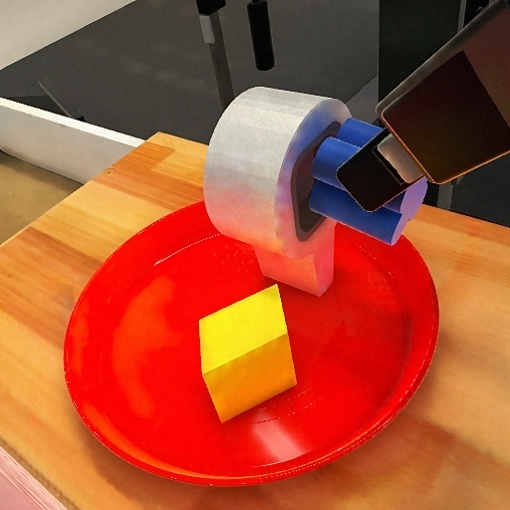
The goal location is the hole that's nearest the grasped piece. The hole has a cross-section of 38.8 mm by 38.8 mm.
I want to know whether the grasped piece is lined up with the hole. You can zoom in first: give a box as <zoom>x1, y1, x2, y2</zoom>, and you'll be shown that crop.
<zoom>240, 80, 480, 320</zoom>
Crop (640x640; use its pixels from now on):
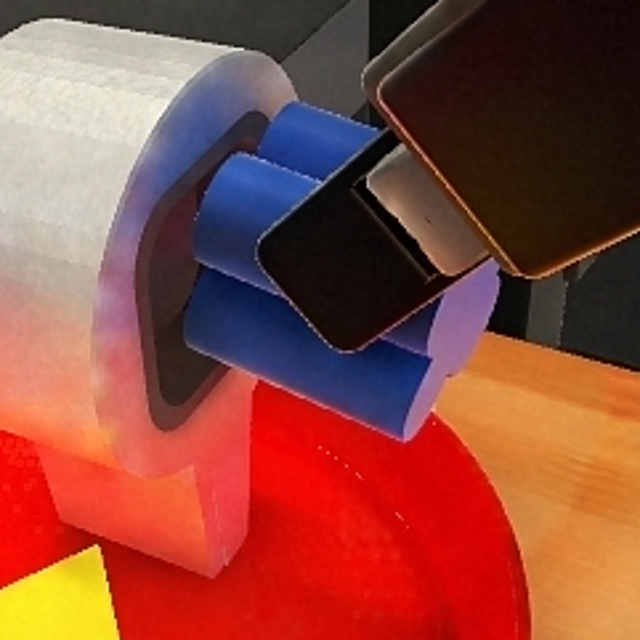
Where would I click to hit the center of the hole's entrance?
x=213, y=273
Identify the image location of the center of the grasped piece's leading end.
x=242, y=225
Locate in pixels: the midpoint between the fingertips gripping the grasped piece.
x=355, y=241
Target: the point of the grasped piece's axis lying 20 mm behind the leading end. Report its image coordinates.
x=353, y=270
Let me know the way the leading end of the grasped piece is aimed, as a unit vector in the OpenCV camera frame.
[-0.82, -0.42, 0.39]
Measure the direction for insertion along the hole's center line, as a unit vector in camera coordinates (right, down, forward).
[-0.82, -0.29, 0.50]
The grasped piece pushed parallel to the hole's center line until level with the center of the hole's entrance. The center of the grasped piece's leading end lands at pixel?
x=217, y=219
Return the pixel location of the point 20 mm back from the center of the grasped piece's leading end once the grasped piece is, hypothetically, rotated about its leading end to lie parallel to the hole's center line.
x=356, y=252
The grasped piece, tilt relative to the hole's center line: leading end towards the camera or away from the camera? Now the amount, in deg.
5.3° towards
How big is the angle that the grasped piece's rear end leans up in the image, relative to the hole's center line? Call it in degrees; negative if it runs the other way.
-7.8
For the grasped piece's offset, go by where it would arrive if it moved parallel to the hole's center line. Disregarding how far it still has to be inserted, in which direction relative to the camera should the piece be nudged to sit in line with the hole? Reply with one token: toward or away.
away
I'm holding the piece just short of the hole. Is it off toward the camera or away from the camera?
It's off toward the camera.
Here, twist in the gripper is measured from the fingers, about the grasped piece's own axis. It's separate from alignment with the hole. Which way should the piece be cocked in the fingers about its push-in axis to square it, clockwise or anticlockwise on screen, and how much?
clockwise, 5.7°
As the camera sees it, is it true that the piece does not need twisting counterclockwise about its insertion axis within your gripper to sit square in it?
Yes
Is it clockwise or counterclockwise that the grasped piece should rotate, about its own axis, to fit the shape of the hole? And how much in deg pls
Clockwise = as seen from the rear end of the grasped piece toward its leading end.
1.2° counterclockwise
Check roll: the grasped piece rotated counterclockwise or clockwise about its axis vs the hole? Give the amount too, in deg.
1.2° clockwise
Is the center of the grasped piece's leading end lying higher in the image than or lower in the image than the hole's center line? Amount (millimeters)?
9 mm higher
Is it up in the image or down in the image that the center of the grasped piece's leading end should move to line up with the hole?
down
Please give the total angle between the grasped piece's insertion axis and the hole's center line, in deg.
9.4
